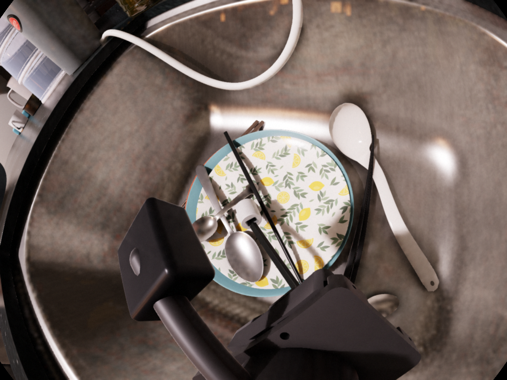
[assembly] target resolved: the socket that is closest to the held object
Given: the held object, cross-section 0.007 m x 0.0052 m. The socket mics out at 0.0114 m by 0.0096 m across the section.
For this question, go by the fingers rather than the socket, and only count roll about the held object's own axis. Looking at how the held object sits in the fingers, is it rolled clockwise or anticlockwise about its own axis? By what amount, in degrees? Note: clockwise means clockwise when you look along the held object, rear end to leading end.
Can't tell exactly from this view: probably between 2° clockwise and 56° anticlockwise. A closer look or another angle would help.
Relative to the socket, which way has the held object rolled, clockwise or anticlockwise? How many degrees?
Hard to tell from this view: probably between 9° clockwise and 49° anticlockwise. A closer look or another angle would help.
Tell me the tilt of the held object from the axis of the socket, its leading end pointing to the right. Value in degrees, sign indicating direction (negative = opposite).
-9
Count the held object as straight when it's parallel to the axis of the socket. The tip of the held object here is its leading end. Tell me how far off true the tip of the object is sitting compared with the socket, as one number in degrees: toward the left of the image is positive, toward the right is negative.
9°
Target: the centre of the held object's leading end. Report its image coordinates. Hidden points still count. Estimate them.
[252, 224]
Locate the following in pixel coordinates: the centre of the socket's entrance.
[251, 221]
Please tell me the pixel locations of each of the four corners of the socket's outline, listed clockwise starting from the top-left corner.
[245, 222], [254, 216], [258, 221], [248, 226]
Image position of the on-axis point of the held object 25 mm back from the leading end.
[264, 241]
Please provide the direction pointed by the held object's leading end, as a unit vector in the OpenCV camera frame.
[-0.45, -0.55, 0.70]
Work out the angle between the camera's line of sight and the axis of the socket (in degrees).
52
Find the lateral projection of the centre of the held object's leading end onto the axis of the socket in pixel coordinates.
[252, 224]
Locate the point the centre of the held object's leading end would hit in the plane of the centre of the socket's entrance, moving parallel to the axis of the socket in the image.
[251, 222]
